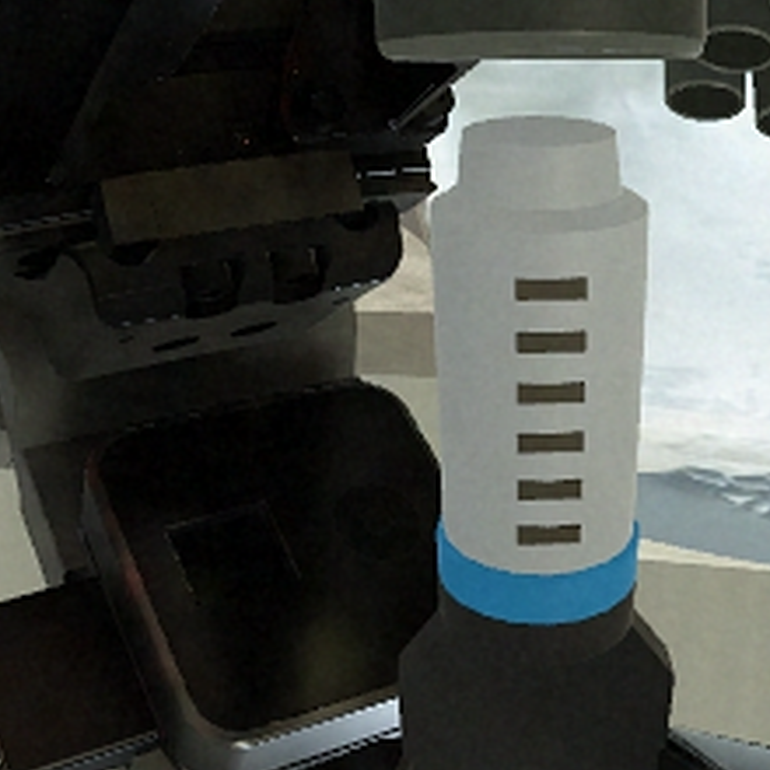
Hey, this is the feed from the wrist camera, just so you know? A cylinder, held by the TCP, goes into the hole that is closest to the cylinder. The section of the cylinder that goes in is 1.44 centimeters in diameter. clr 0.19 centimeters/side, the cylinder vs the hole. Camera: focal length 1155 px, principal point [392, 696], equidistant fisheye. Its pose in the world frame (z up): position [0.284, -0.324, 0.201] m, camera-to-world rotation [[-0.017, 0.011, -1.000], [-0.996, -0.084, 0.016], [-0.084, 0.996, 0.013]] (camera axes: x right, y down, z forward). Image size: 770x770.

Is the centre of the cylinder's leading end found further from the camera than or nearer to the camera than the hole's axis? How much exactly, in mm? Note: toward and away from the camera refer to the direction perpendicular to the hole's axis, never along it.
Hard to tell from this view: somewhere between 25.0 mm nearer and 5.0 mm further. I'd look again from closer, or from another side.
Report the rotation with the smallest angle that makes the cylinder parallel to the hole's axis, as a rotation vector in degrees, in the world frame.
[0, 10, 1]
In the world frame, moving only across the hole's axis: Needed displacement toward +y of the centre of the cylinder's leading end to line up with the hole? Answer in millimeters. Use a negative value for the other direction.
-0.4
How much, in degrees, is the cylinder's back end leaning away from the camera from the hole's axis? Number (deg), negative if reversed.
10
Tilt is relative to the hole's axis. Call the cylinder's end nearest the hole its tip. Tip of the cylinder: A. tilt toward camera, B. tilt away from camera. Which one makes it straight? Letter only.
B
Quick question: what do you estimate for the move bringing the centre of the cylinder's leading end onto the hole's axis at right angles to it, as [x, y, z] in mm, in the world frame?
[-0.5, -0.4, -0.3]
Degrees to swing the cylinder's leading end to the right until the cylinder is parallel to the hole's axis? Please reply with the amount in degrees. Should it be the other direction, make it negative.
-1
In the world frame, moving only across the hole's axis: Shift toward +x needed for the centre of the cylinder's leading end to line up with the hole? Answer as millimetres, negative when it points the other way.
-0.5
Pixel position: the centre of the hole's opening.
[541, 53]
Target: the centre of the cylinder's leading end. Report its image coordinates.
[538, 130]
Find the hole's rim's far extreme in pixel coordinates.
[541, 57]
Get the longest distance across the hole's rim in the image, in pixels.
288 px
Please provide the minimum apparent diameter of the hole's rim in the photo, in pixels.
10 px
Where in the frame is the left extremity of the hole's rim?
[397, 58]
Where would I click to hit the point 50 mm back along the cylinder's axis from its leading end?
[534, 720]
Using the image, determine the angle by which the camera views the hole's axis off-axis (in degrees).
88°
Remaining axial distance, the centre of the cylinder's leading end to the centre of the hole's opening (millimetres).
5.1 mm
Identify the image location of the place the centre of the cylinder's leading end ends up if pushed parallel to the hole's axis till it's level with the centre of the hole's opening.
[535, 53]
